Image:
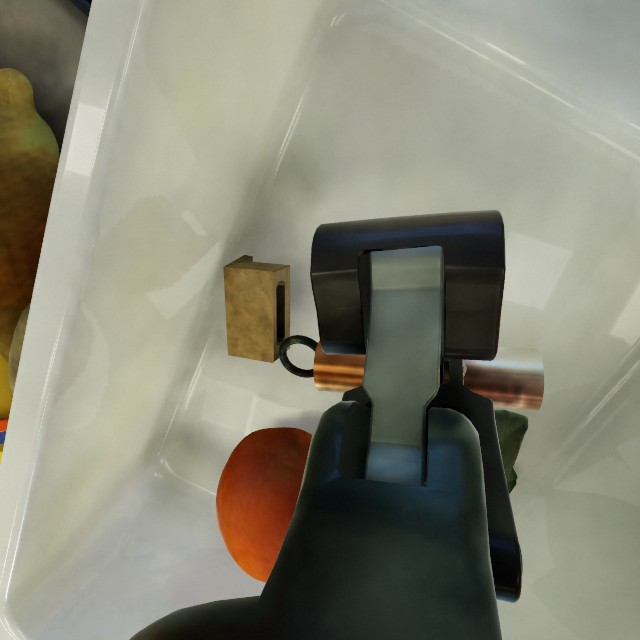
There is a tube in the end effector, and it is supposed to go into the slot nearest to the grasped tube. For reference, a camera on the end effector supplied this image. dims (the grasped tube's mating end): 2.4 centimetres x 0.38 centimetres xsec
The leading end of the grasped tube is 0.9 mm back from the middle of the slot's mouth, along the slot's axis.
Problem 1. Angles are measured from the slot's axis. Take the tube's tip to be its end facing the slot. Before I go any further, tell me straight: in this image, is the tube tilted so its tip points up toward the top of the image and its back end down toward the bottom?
No

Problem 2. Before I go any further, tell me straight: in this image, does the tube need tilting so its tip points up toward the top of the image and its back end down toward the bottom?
Yes

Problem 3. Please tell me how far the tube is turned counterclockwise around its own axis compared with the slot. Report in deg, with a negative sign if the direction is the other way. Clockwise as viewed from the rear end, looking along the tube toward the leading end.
15

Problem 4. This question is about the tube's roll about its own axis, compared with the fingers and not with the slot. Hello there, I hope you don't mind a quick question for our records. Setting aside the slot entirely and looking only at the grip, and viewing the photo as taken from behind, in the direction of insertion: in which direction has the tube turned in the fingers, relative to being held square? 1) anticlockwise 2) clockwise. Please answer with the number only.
1

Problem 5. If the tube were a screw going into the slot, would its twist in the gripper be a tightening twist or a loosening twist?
It would be a loosening twist of 12 degrees.

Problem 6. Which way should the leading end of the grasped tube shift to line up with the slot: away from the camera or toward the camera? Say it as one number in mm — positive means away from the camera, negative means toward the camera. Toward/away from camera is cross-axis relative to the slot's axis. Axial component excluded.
-4

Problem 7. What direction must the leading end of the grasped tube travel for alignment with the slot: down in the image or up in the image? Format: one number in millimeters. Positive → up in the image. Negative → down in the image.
20

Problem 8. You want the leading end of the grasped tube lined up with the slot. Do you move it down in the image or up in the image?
Up

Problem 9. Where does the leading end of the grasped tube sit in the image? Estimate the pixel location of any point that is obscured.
(279, 355)

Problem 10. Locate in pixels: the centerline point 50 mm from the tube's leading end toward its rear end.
(382, 362)

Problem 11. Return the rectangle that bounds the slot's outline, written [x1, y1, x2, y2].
[276, 283, 284, 342]

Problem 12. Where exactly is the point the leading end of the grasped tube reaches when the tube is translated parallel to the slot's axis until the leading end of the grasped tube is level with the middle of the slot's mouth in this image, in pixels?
(277, 355)
